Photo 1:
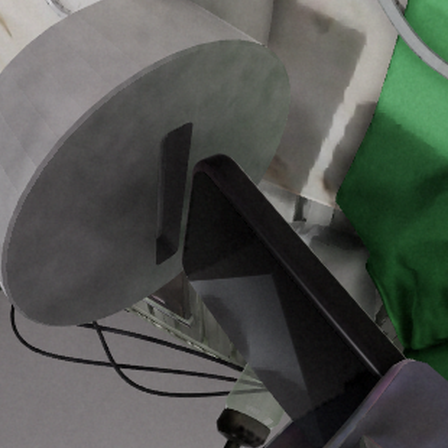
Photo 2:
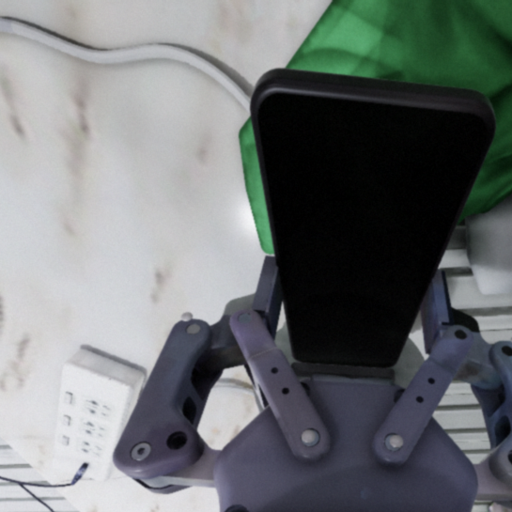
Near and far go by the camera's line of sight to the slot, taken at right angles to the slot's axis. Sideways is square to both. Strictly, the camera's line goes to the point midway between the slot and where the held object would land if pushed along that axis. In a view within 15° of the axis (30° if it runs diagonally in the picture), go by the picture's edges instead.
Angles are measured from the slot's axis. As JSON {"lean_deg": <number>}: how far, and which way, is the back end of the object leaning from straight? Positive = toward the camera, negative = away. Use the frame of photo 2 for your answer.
{"lean_deg": 10}
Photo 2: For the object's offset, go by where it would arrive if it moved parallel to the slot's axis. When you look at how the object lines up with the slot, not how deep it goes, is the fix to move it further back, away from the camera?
No
